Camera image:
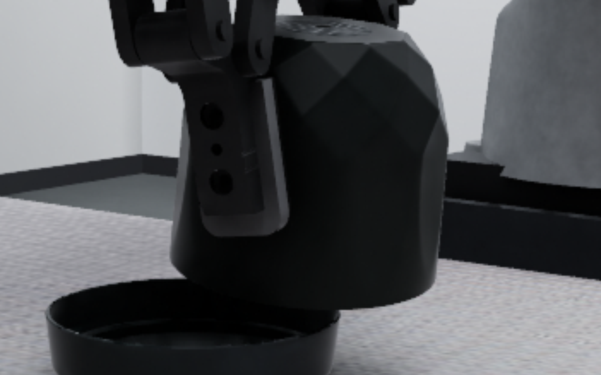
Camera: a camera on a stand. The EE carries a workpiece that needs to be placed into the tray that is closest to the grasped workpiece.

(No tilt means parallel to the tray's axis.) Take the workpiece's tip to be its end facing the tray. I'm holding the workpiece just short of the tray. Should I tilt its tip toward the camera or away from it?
Toward the camera.

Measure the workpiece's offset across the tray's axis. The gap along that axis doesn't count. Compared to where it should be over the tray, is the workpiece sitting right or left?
right

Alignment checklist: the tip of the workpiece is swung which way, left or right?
left

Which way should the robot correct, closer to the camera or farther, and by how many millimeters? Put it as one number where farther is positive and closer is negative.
-6 mm

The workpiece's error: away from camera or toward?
Away from the camera.

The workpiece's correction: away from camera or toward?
Toward the camera.
